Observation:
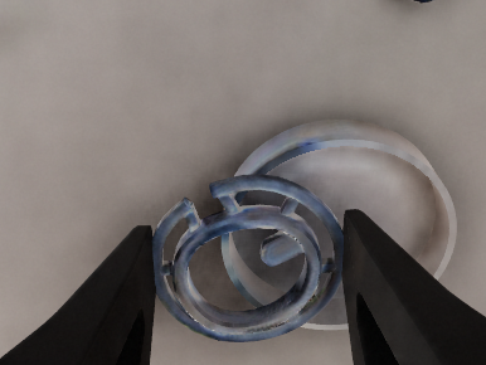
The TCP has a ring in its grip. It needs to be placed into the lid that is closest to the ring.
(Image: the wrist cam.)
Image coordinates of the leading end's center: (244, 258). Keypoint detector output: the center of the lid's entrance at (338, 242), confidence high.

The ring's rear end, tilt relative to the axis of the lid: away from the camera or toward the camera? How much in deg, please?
Toward, 1°
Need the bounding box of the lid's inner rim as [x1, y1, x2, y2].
[228, 146, 448, 325]
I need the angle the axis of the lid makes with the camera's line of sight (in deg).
41°
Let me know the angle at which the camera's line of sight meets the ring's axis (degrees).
40°
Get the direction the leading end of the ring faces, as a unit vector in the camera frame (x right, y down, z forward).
[-0.01, -0.38, 0.93]
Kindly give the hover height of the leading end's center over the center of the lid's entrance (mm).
3.1 mm
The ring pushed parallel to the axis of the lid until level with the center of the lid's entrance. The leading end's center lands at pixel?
(244, 247)
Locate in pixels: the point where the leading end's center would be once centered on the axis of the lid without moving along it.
(341, 252)
